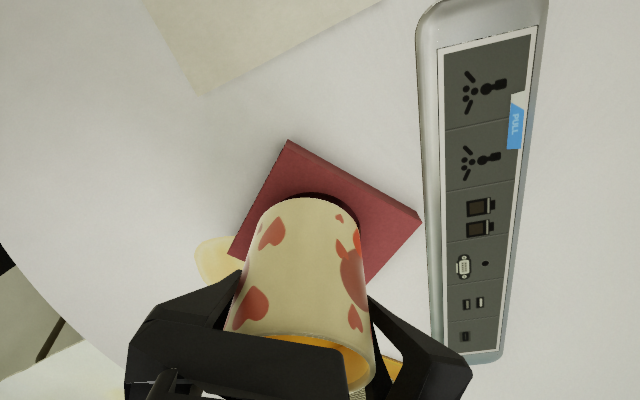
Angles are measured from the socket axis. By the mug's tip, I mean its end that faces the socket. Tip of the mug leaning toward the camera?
Yes
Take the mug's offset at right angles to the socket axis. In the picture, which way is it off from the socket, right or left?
left
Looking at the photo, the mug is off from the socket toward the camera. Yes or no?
Yes
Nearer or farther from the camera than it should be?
nearer
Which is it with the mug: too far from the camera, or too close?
Too close to the camera, 8.2 mm.
